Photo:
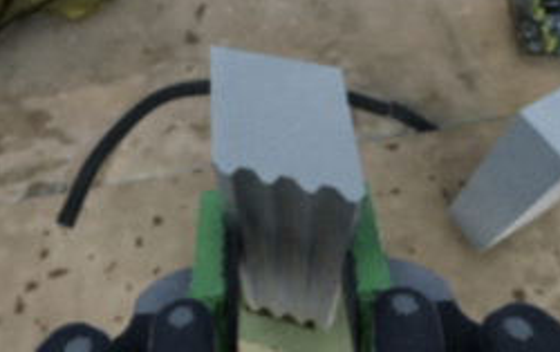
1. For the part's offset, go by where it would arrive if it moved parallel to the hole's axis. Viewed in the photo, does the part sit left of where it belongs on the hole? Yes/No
No

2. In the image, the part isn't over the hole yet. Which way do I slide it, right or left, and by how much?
Left, 3.6 mm

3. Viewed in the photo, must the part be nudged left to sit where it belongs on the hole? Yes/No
Yes

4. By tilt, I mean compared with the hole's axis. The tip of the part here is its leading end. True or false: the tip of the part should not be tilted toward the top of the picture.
False

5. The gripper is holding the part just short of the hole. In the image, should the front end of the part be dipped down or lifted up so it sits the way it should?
up

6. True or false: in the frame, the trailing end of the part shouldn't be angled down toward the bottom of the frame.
False

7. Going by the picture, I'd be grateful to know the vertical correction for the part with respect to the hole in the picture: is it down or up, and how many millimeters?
Up, 3.3 mm
